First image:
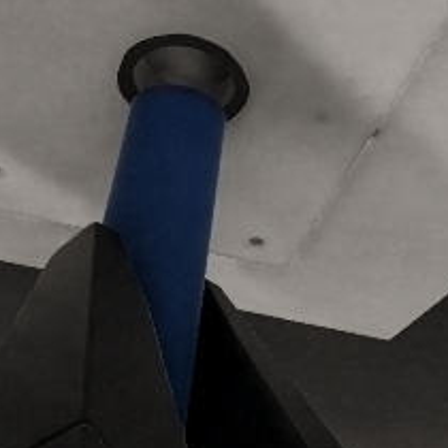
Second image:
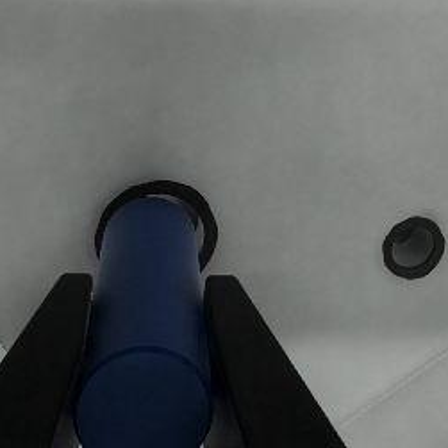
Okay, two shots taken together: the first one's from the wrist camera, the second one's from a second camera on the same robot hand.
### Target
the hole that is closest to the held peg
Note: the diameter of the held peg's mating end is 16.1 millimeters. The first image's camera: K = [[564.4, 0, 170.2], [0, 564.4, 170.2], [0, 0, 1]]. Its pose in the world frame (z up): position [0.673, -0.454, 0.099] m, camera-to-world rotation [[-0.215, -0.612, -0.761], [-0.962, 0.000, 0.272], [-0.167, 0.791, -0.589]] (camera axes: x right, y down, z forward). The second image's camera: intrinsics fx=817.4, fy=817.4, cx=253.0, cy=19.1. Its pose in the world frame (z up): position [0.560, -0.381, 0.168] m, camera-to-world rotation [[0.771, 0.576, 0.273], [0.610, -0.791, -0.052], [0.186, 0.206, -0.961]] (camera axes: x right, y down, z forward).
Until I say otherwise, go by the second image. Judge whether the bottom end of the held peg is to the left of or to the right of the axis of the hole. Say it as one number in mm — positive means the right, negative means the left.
-1.2
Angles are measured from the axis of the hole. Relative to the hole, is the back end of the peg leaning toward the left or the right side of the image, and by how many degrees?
Toward the left side, 4 degrees
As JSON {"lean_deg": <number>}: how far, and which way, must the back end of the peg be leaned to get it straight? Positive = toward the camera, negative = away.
{"lean_deg": -5}
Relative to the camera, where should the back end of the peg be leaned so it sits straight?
Away from the camera
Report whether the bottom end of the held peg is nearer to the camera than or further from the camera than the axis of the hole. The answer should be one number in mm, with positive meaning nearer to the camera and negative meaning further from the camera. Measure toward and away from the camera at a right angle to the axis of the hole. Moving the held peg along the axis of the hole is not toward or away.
2.0
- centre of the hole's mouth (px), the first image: (182, 86)
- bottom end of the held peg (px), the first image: (178, 112)
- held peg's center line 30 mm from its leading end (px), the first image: (146, 284)
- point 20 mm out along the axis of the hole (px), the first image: (161, 182)
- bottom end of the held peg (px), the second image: (149, 240)
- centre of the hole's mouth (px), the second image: (156, 238)
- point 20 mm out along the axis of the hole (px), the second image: (166, 298)
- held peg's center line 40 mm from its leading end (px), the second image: (146, 367)
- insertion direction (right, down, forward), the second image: [-0.19, -0.21, 0.96]
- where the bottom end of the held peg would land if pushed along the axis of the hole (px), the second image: (148, 229)
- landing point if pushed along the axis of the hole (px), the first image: (182, 95)
